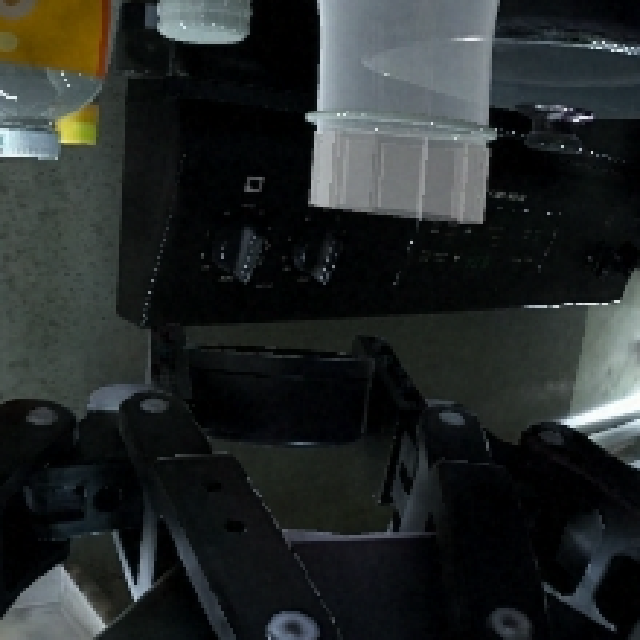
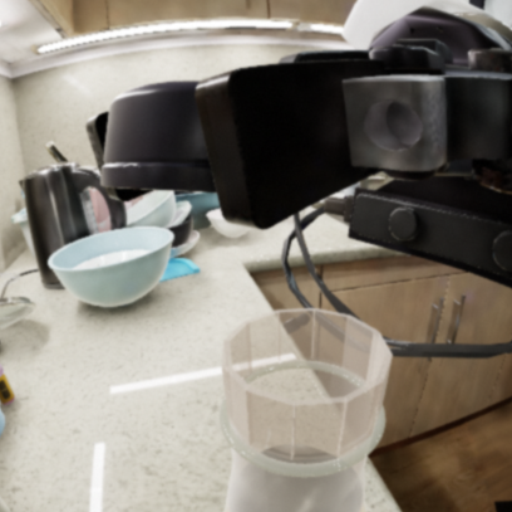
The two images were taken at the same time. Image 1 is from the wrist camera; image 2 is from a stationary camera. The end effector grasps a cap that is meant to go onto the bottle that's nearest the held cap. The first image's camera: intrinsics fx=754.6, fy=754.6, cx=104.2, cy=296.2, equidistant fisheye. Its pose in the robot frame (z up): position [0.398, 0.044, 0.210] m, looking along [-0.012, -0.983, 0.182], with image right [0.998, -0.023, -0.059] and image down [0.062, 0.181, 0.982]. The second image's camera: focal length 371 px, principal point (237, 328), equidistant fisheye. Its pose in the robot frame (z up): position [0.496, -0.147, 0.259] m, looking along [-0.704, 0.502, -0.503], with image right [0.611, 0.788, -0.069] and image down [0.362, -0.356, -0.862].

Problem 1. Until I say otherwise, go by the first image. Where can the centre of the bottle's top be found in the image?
(396, 212)

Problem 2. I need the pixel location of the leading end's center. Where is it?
(277, 350)

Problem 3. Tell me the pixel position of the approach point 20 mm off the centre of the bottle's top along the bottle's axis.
(385, 310)

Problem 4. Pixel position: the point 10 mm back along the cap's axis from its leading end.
(273, 397)

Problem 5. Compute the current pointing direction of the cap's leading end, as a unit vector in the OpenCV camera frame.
[0.06, -1.00, 0.01]

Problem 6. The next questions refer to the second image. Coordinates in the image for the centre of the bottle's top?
(306, 347)

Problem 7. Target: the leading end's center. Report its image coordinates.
(205, 188)

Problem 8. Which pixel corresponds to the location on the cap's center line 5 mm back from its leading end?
(207, 164)

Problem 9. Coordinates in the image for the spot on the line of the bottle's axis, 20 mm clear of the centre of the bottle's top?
(308, 254)

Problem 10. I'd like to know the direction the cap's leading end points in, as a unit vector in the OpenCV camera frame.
[-0.09, 0.91, 0.40]

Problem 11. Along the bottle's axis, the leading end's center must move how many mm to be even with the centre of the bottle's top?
31 mm

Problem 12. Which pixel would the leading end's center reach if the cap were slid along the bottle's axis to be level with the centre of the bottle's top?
(219, 325)

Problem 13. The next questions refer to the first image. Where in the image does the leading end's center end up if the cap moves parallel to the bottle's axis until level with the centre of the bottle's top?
(291, 201)

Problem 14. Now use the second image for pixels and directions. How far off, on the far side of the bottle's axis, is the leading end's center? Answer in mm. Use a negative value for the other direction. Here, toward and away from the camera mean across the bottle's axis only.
11

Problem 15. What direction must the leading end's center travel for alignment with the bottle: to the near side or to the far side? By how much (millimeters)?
11 mm to the near side

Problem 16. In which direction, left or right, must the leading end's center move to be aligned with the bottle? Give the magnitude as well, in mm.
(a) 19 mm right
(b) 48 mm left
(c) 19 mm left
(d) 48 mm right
a

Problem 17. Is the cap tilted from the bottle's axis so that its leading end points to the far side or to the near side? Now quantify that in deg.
7° to the near side

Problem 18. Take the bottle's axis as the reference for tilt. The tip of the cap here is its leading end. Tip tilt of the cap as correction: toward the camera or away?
As correction, the tip should be tilted 7° away from the camera.

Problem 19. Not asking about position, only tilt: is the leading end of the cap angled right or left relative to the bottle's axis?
left

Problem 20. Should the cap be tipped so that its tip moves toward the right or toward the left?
Its tip should move toward the right.

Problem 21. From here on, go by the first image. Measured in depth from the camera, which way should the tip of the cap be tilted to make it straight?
Toward the camera
